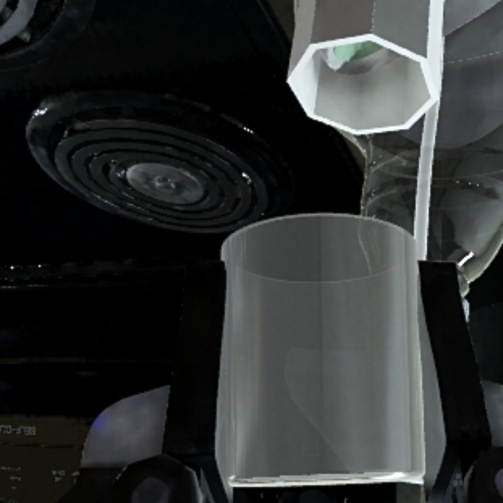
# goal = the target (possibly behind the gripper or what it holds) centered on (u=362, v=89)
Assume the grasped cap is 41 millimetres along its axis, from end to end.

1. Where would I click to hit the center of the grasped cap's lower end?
(319, 253)

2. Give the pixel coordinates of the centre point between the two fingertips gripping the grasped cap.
(320, 293)

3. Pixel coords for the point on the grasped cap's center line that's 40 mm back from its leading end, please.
(325, 477)

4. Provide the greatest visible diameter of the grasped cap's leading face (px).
195 px

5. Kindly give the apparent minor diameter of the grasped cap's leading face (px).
70 px

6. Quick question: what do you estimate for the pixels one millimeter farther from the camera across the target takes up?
3.3

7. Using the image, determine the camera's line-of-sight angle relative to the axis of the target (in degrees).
51 degrees

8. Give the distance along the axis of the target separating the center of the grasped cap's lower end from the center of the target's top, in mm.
35 mm

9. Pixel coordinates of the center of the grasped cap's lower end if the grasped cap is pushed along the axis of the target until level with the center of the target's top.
(337, 99)

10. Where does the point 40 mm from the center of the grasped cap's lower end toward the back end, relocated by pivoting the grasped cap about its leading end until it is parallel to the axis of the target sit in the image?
(293, 475)

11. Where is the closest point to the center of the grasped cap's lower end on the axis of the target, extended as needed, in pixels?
(347, 246)

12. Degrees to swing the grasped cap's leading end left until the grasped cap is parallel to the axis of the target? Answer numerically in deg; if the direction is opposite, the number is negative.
-8

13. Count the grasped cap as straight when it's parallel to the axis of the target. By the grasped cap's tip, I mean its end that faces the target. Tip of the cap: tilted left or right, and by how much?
Left by 8°

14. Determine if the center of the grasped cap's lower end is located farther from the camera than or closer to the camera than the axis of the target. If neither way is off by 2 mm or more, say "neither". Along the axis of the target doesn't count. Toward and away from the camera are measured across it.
Farther

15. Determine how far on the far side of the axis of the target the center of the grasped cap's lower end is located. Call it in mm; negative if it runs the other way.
4

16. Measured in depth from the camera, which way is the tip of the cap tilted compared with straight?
Toward the camera

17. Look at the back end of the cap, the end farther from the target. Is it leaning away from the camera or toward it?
Away

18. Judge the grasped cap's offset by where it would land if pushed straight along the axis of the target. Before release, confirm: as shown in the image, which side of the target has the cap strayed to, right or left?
Left

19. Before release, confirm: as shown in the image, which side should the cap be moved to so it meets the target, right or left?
Right

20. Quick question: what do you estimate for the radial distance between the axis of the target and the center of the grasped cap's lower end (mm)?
6 mm

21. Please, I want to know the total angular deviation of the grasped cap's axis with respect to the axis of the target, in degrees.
9 degrees
